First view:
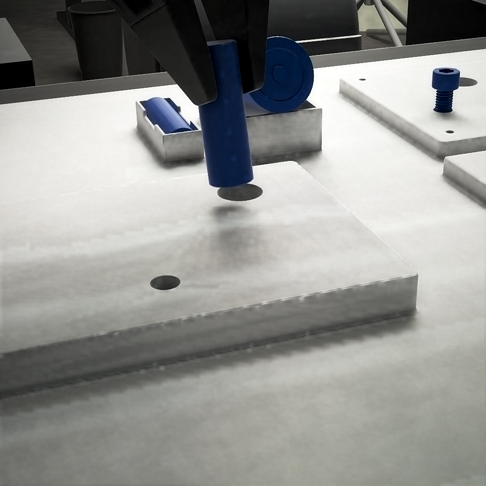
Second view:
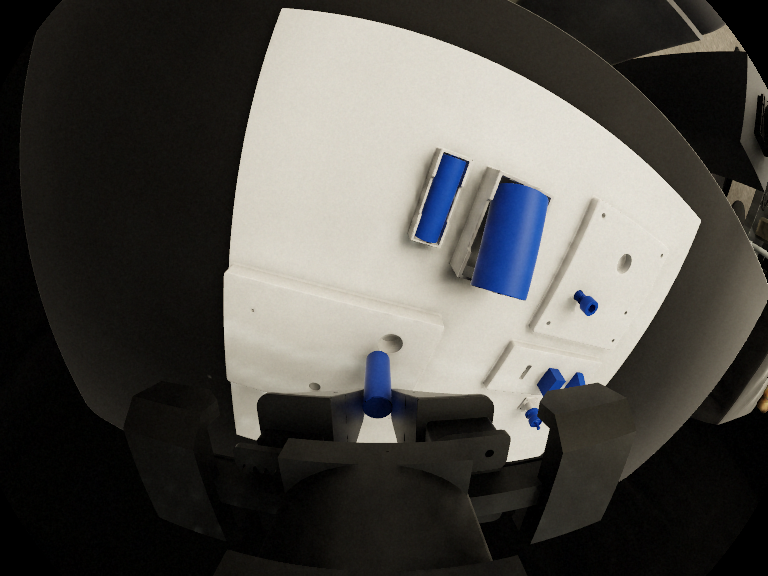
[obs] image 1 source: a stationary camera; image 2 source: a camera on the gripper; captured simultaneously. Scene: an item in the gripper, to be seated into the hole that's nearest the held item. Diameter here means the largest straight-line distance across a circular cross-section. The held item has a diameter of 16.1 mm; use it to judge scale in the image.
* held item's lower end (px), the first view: (231, 181)
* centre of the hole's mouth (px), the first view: (239, 191)
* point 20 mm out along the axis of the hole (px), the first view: (238, 140)
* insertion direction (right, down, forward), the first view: [0.02, 0.90, 0.44]
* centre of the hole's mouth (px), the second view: (390, 344)
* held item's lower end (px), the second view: (377, 360)
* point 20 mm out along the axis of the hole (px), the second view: (391, 364)
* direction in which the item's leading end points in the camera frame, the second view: [-0.01, -0.31, 0.95]
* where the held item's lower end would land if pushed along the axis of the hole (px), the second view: (377, 352)
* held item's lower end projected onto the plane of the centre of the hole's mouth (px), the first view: (232, 203)
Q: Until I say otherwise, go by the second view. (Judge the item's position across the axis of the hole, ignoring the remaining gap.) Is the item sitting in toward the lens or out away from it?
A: out
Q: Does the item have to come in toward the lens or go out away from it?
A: in
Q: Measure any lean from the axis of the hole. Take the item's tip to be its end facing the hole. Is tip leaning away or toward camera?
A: away
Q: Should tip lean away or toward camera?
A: toward
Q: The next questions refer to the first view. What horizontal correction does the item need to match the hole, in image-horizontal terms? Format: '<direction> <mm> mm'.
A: right 3.0 mm
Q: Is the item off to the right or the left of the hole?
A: It's off to the left.
